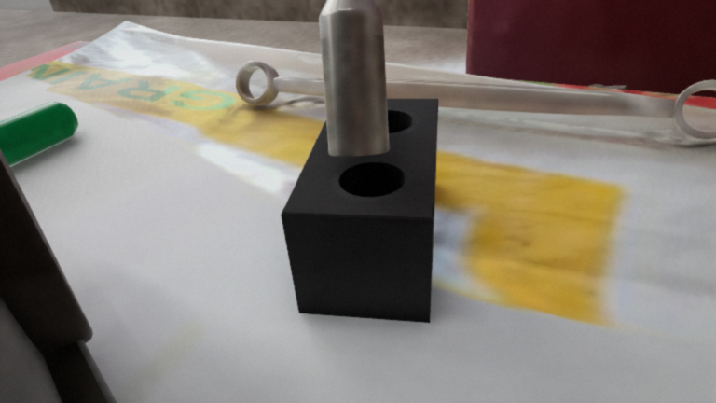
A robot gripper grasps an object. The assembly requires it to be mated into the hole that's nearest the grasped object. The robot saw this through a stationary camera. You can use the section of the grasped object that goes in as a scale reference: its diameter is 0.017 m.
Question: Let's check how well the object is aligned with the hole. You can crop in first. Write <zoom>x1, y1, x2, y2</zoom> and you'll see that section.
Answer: <zoom>200, 0, 490, 290</zoom>
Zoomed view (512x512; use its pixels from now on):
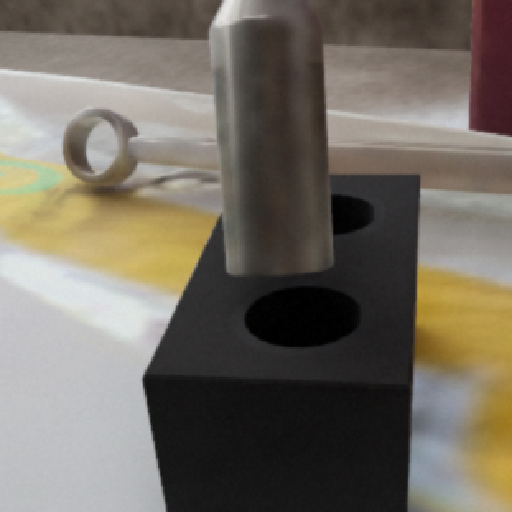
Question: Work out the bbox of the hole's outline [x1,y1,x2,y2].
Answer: [244, 286, 362, 347]
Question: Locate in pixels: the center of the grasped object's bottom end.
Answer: (280, 270)
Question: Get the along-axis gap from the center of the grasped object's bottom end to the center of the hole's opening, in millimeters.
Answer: 5.8
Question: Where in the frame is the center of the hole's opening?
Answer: (303, 315)
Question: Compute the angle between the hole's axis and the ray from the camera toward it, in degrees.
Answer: 58
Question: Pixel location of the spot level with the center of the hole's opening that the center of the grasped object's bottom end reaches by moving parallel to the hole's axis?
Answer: (282, 301)
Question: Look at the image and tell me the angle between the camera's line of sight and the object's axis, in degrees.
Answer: 83
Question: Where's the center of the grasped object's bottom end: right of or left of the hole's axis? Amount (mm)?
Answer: 3.2 mm left
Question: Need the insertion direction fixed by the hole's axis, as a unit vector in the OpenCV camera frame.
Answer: [0.06, 0.83, 0.56]
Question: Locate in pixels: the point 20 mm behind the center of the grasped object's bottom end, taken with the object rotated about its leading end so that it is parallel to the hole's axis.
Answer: (271, 147)
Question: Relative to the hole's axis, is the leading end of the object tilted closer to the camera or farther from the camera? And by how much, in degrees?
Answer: 22° closer
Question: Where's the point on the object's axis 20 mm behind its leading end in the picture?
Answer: (273, 138)
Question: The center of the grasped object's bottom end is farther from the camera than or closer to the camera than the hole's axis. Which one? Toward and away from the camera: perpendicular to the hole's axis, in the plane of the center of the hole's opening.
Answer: Farther
